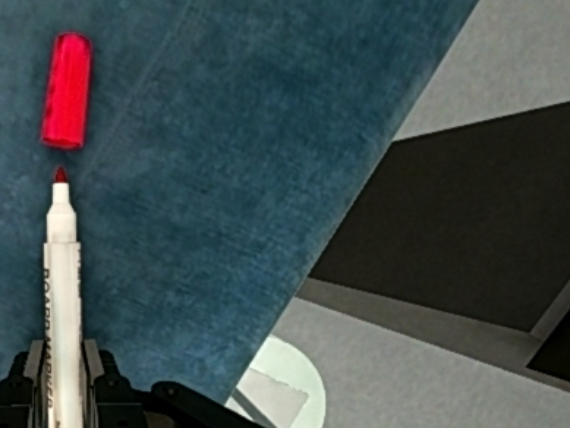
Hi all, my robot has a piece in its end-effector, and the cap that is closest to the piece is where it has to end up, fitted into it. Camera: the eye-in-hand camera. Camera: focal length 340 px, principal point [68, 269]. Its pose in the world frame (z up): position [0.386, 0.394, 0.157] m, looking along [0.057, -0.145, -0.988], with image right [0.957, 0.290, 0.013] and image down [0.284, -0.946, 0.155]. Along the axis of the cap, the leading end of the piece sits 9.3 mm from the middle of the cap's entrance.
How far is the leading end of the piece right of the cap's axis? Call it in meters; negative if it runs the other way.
0.0005

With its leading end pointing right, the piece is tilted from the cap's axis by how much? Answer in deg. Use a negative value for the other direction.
-8.0

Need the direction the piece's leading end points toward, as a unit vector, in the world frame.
[-0.31, 0.95, -0.06]

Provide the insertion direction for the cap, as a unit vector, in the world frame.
[-0.17, 0.99, 0.00]

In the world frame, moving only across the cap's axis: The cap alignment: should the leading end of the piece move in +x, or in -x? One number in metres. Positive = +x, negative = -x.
-0.0005

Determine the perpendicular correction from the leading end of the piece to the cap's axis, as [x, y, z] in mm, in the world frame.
[-0.5, -0.1, 1.7]

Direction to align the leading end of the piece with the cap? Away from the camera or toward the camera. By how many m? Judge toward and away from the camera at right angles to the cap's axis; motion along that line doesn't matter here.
Unclear from this view: somewhere between 0.0060 m toward and 0.0070 m away. A closer look or another angle would help.

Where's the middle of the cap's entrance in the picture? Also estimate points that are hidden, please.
[61, 143]

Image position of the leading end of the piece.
[60, 167]

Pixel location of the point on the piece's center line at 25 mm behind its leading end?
[61, 226]

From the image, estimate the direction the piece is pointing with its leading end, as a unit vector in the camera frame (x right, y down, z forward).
[-0.02, -1.00, -0.09]

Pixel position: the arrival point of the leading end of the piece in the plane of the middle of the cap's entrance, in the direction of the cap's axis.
[63, 144]
